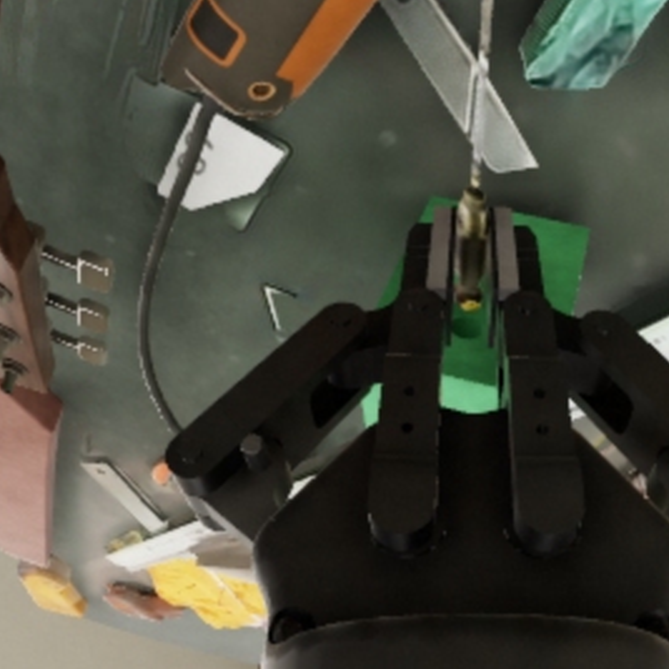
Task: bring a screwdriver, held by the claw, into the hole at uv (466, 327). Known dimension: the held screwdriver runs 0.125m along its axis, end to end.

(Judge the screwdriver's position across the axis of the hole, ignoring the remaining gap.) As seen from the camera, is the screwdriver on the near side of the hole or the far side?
far
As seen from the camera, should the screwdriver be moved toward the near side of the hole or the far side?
near
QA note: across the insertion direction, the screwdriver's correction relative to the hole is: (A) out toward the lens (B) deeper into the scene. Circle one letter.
A
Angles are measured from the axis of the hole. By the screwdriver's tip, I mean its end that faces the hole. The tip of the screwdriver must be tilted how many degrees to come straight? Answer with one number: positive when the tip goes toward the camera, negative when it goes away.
+5°
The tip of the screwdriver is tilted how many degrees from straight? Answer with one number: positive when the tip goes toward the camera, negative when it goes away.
-5°
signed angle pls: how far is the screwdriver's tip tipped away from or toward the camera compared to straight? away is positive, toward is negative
+5°
